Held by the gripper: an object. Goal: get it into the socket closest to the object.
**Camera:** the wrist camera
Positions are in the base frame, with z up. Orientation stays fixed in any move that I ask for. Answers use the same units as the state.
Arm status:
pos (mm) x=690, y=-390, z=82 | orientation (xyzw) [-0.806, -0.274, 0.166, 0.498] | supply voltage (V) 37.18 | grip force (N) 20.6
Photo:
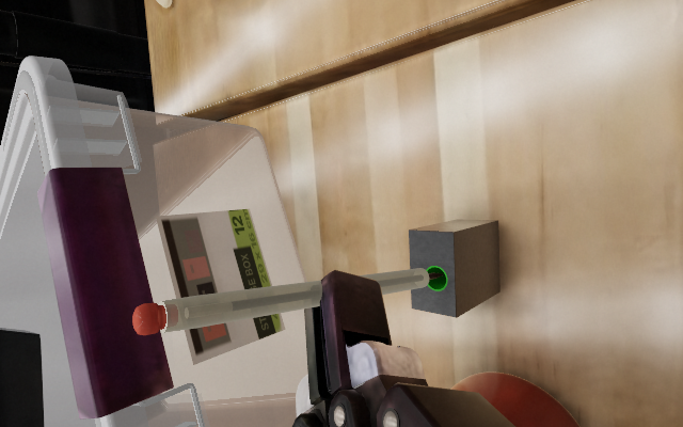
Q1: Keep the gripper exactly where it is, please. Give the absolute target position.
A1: x=690, y=-390, z=82
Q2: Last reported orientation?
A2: [-0.806, -0.274, 0.166, 0.498]
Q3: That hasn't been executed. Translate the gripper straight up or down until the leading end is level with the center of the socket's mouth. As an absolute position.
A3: x=690, y=-390, z=81
